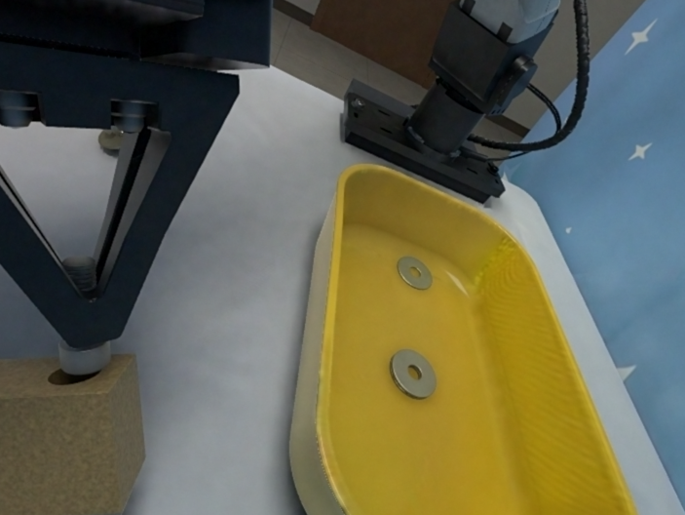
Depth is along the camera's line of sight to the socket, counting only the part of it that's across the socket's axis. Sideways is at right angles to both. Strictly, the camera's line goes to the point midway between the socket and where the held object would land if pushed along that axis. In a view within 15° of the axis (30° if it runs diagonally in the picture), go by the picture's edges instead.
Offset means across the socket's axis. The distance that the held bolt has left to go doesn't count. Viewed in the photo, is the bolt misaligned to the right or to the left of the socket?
Right
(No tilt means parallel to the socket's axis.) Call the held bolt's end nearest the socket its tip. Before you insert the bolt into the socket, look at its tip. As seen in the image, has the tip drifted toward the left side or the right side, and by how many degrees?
The left side, 2 degrees
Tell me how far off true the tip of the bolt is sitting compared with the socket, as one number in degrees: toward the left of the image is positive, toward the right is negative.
2°
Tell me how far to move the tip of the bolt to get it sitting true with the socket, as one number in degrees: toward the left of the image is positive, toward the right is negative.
-2°
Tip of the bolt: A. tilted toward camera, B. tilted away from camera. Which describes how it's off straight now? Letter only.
B
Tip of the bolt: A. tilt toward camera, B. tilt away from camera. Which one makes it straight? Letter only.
A
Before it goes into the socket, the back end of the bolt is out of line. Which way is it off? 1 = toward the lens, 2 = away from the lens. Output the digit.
1
